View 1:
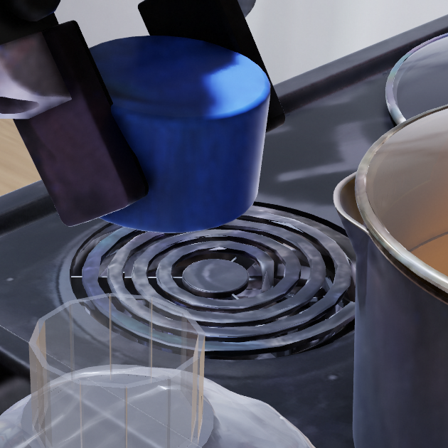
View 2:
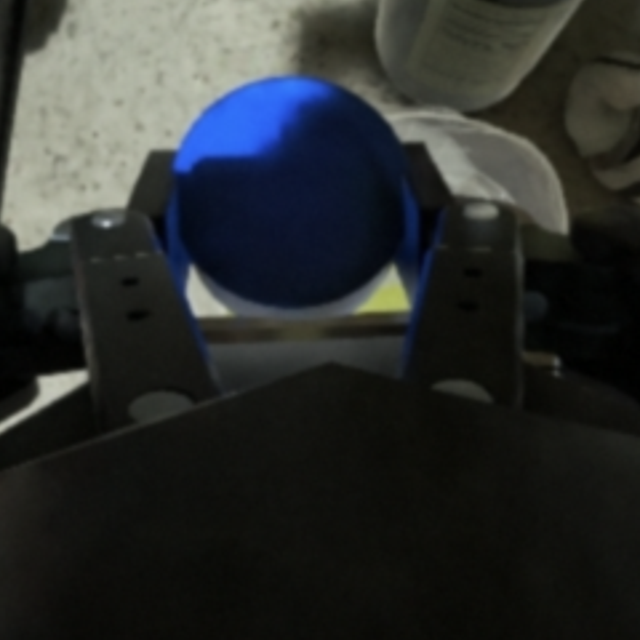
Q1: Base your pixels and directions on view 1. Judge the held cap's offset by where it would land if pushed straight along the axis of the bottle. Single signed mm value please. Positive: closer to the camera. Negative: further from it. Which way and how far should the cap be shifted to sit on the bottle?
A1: 26.2
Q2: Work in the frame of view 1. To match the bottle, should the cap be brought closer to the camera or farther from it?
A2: Closer
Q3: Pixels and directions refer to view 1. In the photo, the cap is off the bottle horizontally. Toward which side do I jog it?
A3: The left side
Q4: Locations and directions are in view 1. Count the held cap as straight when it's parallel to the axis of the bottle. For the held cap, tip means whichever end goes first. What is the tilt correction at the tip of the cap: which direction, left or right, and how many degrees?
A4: Right, 3.4°
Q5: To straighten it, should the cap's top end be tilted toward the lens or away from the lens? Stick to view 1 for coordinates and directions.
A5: Away from the lens, 2.3 degrees.
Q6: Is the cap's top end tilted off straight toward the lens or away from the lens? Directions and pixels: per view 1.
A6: Toward the lens, 2.3 degrees.
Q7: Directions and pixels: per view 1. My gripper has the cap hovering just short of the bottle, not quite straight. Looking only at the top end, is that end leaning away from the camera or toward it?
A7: Toward the camera.
